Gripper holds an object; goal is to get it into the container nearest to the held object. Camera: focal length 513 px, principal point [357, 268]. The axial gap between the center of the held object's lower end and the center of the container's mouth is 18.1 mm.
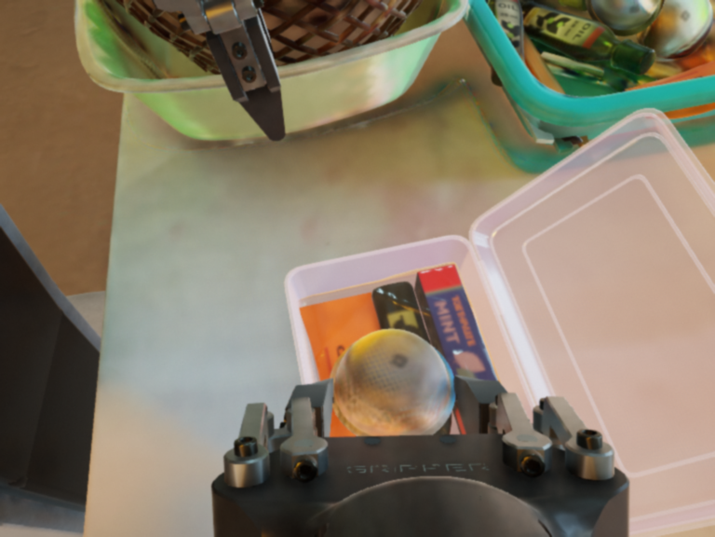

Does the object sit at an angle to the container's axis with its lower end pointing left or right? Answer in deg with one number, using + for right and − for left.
4
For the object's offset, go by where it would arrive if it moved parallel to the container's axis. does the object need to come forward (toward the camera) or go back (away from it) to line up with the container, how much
back, 8 mm
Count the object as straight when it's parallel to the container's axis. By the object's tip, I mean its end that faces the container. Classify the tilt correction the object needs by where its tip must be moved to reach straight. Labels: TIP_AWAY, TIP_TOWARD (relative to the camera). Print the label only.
TIP_AWAY
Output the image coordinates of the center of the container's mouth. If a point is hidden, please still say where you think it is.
[415, 385]
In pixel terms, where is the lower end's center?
[391, 385]
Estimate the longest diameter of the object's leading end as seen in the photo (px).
127
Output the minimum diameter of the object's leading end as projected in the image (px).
113
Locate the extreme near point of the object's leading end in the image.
[377, 444]
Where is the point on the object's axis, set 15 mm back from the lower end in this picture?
[392, 367]
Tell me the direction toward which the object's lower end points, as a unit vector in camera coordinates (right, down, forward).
[0.02, 0.68, 0.74]
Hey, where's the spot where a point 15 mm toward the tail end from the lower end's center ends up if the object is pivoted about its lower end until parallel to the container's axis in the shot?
[393, 375]
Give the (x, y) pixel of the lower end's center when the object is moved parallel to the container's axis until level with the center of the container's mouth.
[390, 395]
